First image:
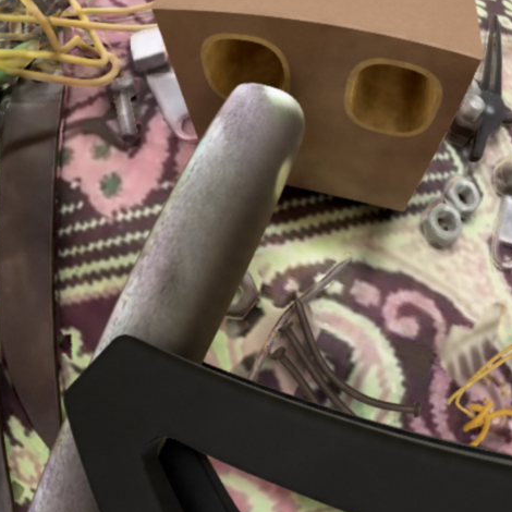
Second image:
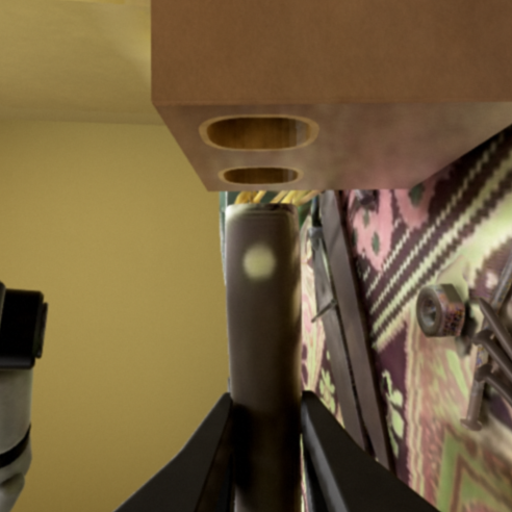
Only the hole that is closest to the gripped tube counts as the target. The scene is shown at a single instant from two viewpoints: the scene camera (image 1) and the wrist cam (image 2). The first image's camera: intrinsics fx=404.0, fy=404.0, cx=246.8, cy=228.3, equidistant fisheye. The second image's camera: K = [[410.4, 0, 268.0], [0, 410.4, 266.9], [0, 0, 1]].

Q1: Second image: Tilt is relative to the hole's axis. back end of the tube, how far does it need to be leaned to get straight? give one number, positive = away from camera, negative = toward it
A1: -7°
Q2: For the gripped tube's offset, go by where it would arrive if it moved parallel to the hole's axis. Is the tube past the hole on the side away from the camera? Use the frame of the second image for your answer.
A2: No
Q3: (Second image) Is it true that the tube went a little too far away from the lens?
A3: No
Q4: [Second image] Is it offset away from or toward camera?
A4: Toward
